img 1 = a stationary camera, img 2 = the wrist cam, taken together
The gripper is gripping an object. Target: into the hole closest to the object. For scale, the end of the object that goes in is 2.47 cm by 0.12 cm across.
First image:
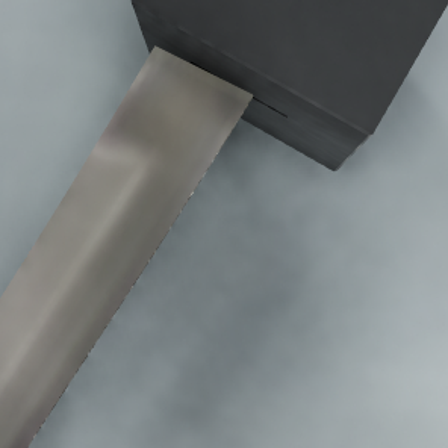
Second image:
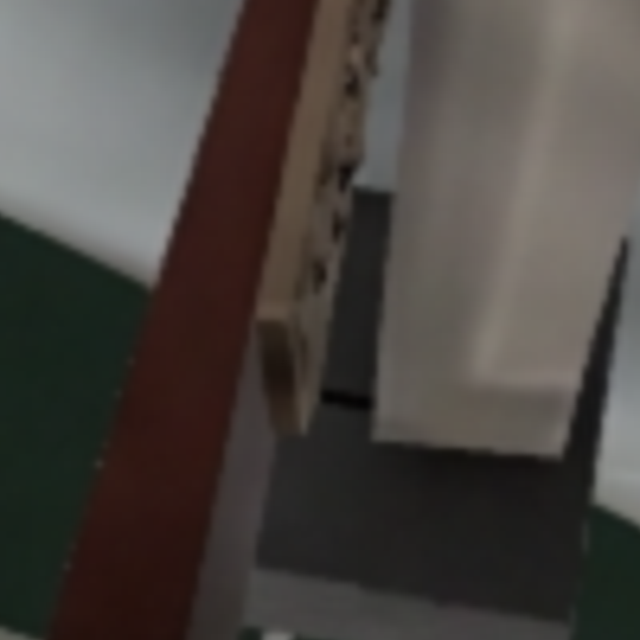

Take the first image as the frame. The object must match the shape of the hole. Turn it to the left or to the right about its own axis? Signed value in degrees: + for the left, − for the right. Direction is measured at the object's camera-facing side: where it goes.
-4
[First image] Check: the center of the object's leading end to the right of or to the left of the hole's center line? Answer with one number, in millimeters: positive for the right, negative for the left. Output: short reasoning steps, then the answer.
Leading end at x=205, y=68, hole at x=238, y=89
Gap along the axis ≈ 0.3 mm
Pushed straight in, it lands at x=205, y=67
Its miss has a component of 39.1 px to the left
Scale that way ≈ 4.49 px/mm
Offset = 39.1 / 4.49 = 8.7 mm
Answer: -8.7
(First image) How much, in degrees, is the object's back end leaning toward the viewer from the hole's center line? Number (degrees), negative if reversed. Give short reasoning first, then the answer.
If it were straight, the object would be seen about 78° from end-on
It's seen about 80° from end-on
Its back end leans 80 - 78 = 2° away from the viewer, so its leading end points toward the viewer
Answer: -2
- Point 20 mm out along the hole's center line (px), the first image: x=193, y=165
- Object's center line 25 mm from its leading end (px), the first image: x=146, y=165
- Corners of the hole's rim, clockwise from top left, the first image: x=189, y=60, x=287, y=116, x=287, y=117, x=189, y=62
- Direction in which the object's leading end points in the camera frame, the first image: [0.51, -0.86, 0.03]
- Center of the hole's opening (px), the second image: x=410, y=412
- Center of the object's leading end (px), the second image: x=468, y=445
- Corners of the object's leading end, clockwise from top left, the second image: x=375, y=430, x=562, y=451, x=561, y=460, x=373, y=439
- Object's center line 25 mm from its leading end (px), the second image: x=478, y=372
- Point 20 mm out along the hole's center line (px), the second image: x=411, y=357
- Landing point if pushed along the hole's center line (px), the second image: x=468, y=446
